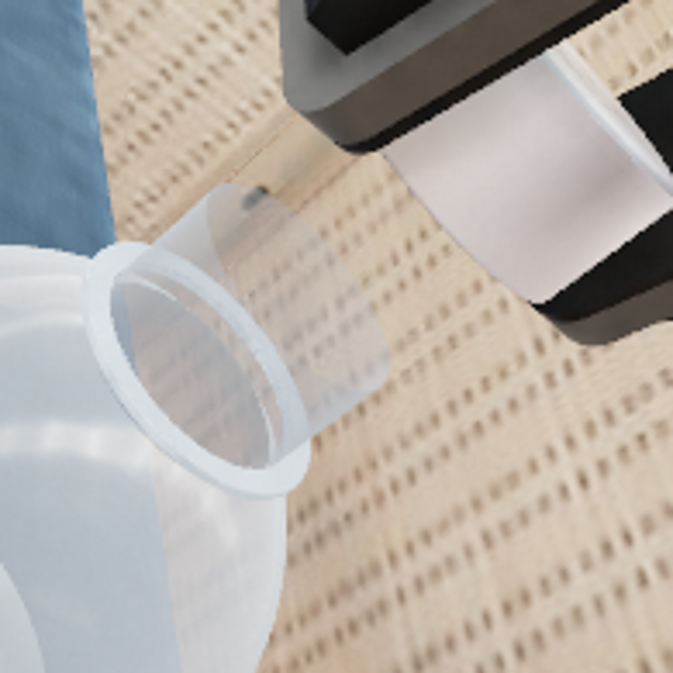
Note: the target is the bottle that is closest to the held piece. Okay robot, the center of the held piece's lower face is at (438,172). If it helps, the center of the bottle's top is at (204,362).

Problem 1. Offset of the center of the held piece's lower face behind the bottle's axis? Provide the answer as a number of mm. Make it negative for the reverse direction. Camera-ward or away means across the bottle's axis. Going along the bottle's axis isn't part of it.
-0.6

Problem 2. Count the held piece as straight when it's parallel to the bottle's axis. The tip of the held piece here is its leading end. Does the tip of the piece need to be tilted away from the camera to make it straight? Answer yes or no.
yes

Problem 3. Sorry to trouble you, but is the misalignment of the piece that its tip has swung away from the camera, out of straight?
No

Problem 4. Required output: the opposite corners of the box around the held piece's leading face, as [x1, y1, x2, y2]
[328, 46, 545, 303]

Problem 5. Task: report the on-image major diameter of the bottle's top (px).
305 px

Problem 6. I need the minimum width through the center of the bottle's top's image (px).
144 px

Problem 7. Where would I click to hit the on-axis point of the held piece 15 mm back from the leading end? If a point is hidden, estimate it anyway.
(573,63)

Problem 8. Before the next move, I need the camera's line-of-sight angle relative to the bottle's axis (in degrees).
61.7 degrees

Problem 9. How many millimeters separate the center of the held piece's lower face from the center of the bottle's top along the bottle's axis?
31.6 mm

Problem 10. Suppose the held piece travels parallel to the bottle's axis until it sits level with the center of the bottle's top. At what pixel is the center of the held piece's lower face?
(203,365)

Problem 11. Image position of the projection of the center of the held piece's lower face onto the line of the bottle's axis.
(439,169)
